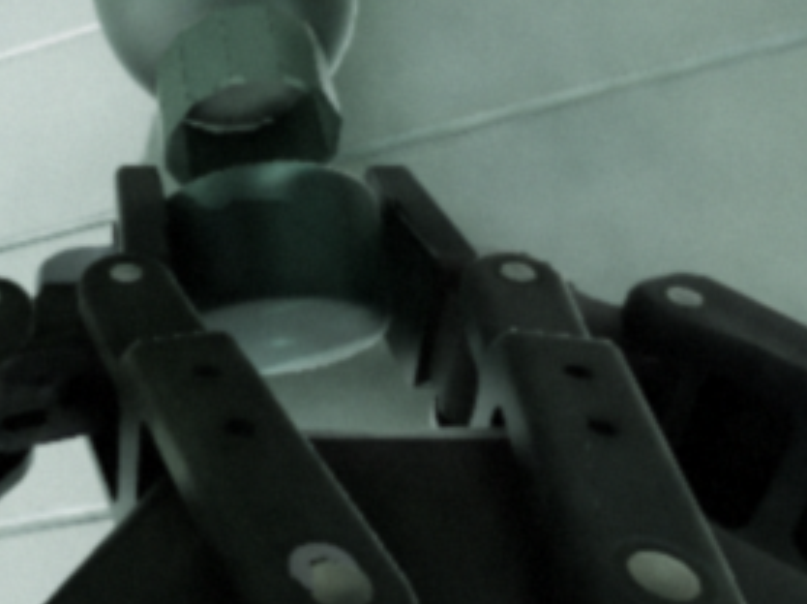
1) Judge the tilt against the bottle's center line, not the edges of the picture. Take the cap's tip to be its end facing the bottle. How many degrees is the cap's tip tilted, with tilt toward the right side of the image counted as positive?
4°
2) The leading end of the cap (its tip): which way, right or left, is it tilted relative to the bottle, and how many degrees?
Right, 4°
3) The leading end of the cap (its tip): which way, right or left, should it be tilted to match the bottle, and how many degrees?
Left, 4°
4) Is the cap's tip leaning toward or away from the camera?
It's leaning toward the camera.
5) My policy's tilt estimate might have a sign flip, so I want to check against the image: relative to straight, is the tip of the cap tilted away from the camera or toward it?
The tip is tilted toward the camera.
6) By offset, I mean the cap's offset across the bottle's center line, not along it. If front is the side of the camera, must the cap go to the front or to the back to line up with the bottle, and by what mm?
To the back, 1.8 mm.
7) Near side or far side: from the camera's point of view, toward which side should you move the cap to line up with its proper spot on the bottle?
Far side
